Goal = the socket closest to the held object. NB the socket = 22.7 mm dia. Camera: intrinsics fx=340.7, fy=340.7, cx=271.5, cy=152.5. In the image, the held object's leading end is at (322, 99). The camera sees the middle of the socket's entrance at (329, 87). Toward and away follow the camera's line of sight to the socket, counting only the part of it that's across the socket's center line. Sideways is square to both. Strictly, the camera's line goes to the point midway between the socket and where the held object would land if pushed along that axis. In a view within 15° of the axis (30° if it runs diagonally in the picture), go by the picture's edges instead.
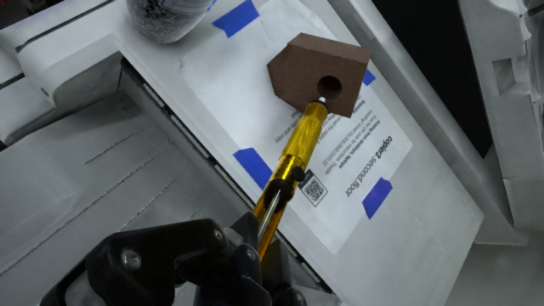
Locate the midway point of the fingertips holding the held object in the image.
(255, 239)
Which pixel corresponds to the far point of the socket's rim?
(323, 97)
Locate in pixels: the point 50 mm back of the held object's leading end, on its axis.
(308, 129)
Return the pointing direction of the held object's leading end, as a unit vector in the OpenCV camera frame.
[0.33, -0.59, 0.74]
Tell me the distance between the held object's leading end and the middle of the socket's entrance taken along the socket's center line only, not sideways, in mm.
10 mm
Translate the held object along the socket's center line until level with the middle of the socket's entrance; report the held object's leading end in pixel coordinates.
(324, 95)
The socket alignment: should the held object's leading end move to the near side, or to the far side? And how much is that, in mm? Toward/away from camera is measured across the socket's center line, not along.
near side, 9 mm
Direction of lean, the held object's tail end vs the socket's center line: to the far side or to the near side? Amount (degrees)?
far side, 6°
